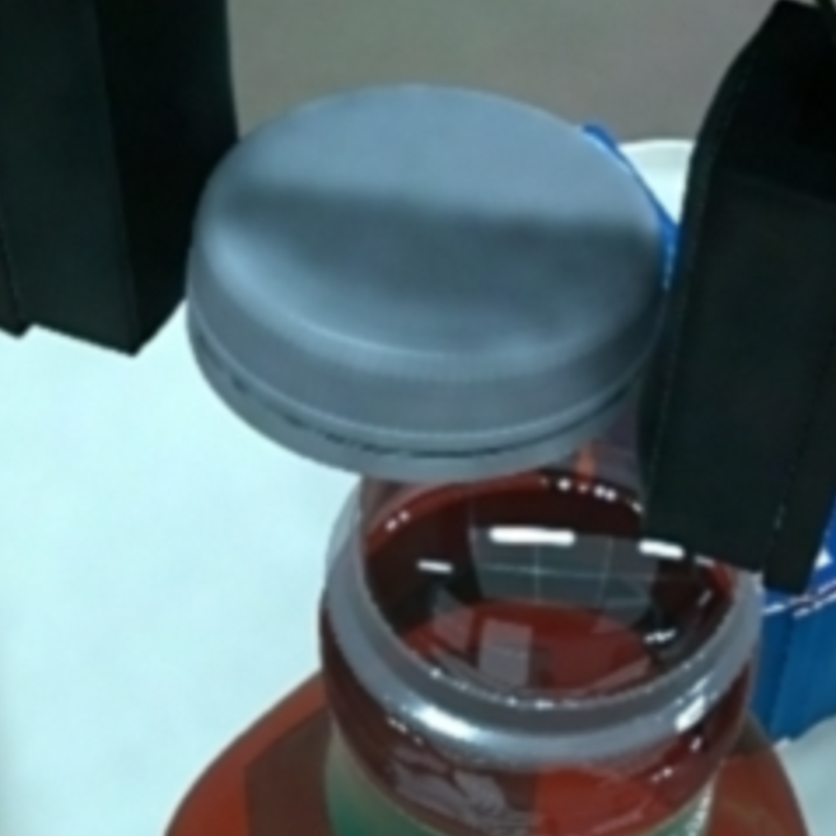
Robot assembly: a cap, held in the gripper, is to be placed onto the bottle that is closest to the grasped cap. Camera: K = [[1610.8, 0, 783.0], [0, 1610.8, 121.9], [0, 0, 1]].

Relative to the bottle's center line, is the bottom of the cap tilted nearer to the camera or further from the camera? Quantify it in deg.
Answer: Nearer, 2.5°

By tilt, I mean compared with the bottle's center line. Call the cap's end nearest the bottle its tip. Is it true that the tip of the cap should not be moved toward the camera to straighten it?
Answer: Yes

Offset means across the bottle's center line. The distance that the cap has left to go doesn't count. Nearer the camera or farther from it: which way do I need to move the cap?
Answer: Nearer the camera.

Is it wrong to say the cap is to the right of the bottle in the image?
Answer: Yes

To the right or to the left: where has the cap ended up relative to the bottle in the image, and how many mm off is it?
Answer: To the left, 13.0 mm
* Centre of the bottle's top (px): (563, 460)
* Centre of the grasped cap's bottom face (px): (428, 312)
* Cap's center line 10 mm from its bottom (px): (440, 224)
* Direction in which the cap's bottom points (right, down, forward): [-0.22, 0.81, 0.54]
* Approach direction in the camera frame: [-0.17, 0.79, 0.59]
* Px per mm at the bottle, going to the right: 11.3
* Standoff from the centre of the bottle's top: 9.6 mm
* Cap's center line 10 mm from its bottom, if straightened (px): (433, 226)
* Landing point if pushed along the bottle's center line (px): (424, 387)
